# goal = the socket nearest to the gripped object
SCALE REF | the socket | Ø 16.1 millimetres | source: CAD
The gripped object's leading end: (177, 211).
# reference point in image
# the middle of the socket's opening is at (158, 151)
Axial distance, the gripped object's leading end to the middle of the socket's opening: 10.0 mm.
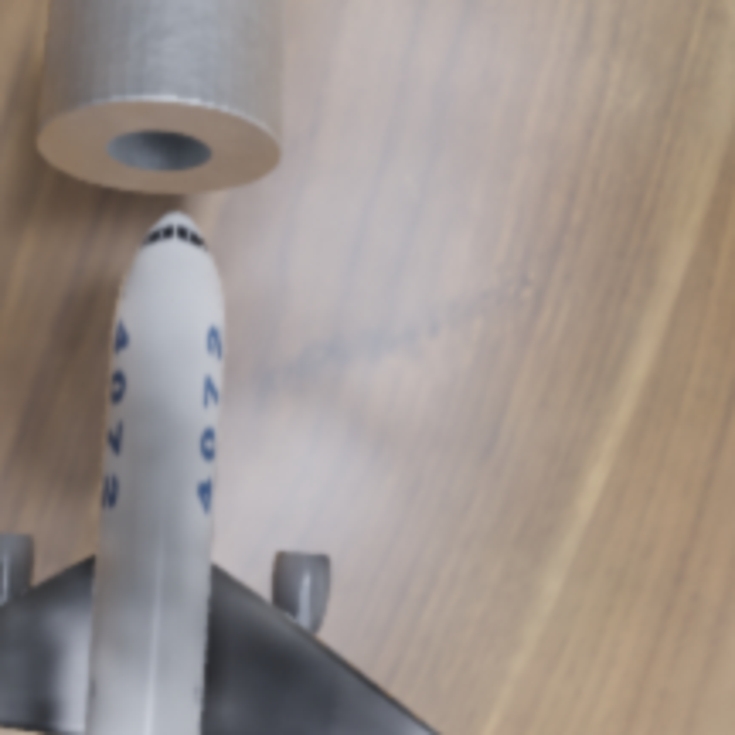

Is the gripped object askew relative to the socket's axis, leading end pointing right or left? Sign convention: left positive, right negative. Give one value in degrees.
-0.6
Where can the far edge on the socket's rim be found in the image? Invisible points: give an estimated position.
(158, 170)
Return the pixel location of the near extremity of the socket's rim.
(159, 130)
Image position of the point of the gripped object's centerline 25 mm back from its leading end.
(166, 373)
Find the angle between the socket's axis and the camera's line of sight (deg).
67.2
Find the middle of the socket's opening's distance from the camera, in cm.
16.2 cm
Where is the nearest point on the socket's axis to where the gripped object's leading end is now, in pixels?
(155, 212)
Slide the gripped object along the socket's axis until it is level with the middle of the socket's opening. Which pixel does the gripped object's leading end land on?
(180, 151)
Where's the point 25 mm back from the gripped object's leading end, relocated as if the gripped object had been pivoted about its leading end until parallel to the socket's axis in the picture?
(167, 374)
